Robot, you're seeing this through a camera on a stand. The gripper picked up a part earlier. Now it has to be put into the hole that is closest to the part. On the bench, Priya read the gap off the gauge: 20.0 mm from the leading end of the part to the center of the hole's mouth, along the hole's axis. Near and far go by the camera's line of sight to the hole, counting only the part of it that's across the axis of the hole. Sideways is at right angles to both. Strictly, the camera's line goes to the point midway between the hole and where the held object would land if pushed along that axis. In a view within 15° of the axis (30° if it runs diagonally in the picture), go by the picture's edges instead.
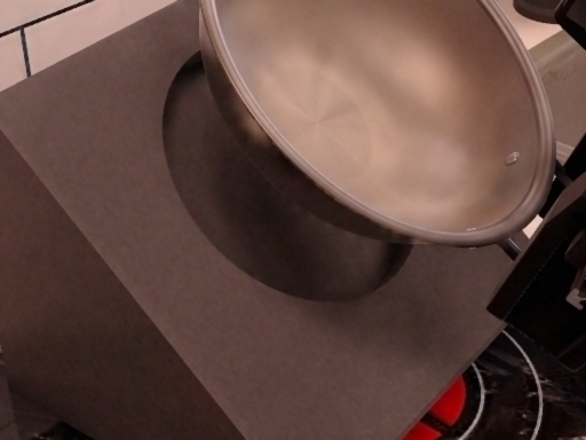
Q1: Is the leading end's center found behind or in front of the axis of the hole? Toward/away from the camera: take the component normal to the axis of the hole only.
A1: in front

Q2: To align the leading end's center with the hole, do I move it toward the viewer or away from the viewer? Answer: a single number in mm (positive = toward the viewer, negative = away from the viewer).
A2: -5.9

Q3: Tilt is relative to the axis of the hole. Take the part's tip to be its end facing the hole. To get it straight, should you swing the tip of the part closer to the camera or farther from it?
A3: farther

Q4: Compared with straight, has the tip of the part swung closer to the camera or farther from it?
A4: closer

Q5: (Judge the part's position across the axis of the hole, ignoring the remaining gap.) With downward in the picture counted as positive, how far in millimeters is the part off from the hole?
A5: -4.3 mm

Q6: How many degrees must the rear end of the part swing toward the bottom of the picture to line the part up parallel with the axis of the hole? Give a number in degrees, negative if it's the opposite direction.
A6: +1

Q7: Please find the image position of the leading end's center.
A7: (315, 123)

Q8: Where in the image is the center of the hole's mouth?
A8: (297, 162)

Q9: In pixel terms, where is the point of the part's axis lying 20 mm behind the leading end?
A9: (363, 77)

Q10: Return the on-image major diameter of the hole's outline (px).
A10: 298

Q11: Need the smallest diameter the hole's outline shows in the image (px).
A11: 217

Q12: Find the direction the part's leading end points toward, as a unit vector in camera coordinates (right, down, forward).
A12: [-0.54, 0.48, 0.69]

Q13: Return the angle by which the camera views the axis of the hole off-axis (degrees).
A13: 43

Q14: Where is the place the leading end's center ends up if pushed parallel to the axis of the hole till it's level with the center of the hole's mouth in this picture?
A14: (274, 161)
